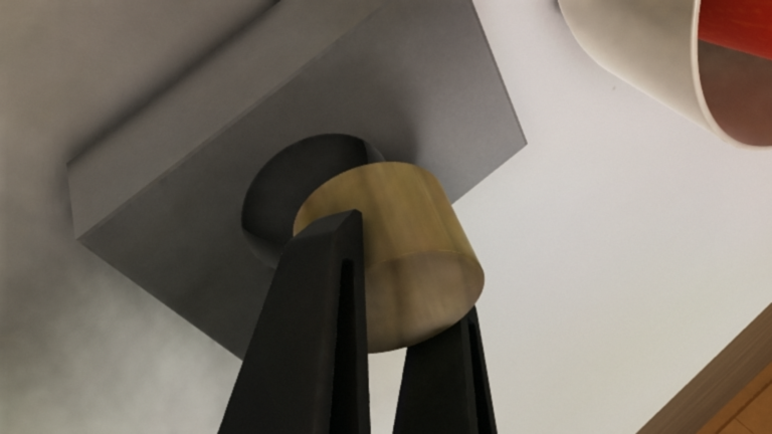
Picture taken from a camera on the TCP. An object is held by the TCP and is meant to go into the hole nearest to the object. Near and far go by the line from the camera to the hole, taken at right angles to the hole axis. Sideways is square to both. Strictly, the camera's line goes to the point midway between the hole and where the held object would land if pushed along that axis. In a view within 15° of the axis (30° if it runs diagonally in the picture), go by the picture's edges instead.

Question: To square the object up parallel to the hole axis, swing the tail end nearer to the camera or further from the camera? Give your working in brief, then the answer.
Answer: If it were straight, the object would be seen about 42° from end-on
It's seen about 51° from end-on
Its tail end leans 51 - 42 = 9° further from the camera, so its leading end points nearer to the camera
Answer: Nearer

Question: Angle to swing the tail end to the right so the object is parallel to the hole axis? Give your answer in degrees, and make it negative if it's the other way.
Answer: 15

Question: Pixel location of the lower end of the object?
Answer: [370, 218]

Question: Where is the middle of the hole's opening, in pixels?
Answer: [321, 207]

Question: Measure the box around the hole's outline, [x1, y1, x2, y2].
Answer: [241, 133, 392, 273]

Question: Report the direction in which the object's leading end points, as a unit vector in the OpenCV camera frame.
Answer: [-0.28, -0.73, 0.62]

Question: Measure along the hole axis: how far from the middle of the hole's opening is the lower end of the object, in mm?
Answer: 11.9 mm

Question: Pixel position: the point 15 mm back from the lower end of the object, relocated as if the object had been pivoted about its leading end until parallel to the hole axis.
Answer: [406, 261]

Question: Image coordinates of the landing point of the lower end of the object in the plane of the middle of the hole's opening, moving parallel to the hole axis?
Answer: [346, 190]
